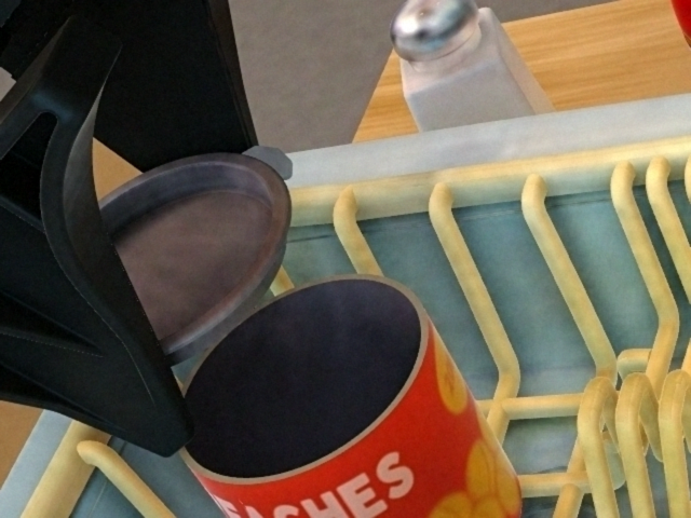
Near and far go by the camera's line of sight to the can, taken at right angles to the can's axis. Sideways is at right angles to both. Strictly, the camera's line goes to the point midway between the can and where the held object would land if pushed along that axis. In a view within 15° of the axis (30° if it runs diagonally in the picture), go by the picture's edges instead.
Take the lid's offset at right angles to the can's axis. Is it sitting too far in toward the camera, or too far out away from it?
Too far out away from it
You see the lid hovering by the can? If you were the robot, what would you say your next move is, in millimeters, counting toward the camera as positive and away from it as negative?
+30.0 mm
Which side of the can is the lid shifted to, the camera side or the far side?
The far side, 30.0 mm.
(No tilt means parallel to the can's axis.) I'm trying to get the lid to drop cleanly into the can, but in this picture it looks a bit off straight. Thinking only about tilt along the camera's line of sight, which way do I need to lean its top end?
Away from the camera
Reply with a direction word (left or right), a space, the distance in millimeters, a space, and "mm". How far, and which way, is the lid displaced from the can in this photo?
left 12.0 mm
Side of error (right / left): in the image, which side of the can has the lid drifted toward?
Left
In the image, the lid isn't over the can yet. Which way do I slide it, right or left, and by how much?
Right, 12.0 mm
